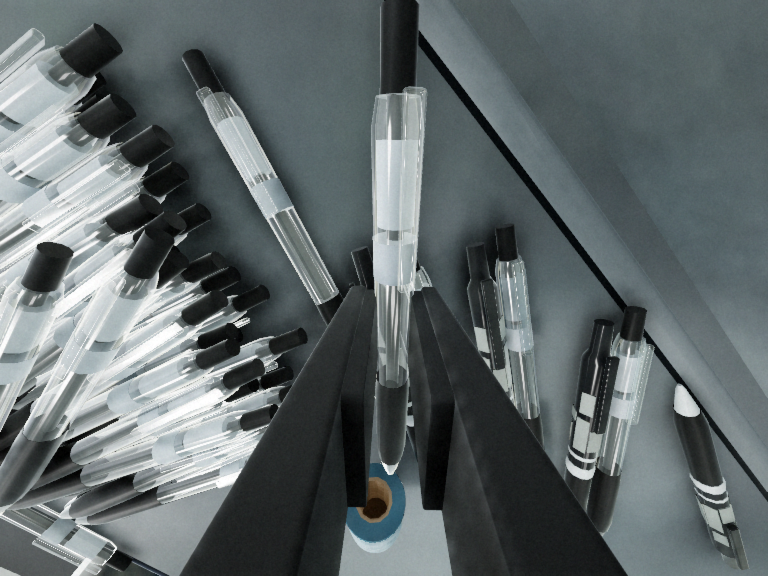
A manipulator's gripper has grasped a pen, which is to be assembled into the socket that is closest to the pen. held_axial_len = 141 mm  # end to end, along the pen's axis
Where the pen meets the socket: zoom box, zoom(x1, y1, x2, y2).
zoom(340, 400, 500, 560)
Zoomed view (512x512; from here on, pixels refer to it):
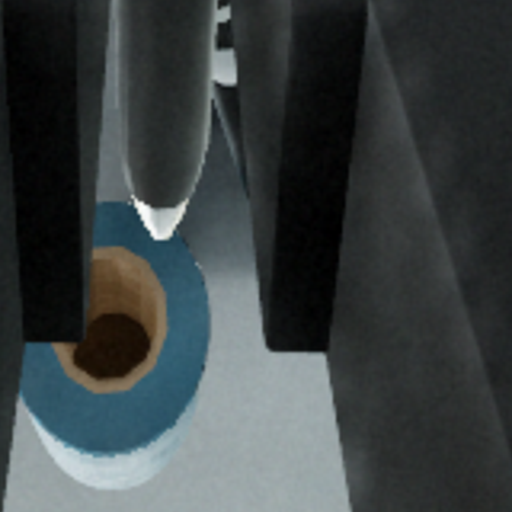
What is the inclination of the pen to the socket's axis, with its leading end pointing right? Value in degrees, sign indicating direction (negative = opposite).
0
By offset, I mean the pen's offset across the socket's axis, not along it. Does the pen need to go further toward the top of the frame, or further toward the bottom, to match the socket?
Further toward the bottom
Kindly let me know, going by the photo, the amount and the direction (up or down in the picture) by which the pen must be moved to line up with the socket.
Down, 8.5 mm
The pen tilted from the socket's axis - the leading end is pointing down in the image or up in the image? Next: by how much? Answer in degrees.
Down, 11 degrees
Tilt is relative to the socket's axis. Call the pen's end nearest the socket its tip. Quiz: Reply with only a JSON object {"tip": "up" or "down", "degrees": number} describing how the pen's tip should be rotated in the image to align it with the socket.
{"tip": "up", "degrees": 11}
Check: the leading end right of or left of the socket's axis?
Right
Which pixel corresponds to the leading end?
[160, 231]
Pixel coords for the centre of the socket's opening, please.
[108, 316]
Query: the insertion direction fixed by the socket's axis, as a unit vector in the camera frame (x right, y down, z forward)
[0.00, 0.76, 0.65]
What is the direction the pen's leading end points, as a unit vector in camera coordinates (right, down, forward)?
[0.00, 0.87, 0.49]
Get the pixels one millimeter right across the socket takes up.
8.0
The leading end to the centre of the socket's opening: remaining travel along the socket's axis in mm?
Can't tell exactly from nearly end-on: roughly 0 to 8 mm. A side view would settle it.
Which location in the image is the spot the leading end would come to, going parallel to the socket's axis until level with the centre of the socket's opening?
[160, 236]
